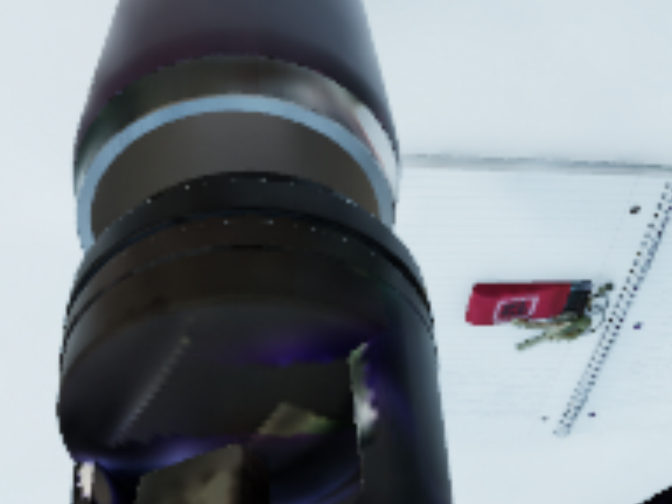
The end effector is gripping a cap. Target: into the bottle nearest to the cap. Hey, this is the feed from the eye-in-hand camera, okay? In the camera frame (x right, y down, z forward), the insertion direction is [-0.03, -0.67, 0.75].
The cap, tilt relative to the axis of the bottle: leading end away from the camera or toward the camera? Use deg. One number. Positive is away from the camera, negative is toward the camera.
3.1
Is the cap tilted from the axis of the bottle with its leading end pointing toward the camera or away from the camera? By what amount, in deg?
3.1° away
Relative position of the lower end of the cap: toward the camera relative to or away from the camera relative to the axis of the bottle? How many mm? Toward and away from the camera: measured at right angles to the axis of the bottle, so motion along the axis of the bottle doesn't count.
0.4 mm away
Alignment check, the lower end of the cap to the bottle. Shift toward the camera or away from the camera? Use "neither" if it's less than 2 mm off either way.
neither
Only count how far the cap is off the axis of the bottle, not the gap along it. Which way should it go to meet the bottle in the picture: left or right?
Left
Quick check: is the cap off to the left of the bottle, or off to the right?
It's off to the right.
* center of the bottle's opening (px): (234, 231)
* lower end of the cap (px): (249, 301)
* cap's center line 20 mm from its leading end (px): (249, 369)
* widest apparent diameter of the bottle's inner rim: 289 px
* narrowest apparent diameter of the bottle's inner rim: 218 px
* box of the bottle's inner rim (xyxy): [90, 109, 379, 328]
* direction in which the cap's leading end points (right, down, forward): [-0.03, -0.62, 0.78]
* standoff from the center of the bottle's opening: 22.6 mm
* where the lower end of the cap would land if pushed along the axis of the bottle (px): (248, 233)
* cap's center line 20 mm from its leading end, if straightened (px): (249, 372)
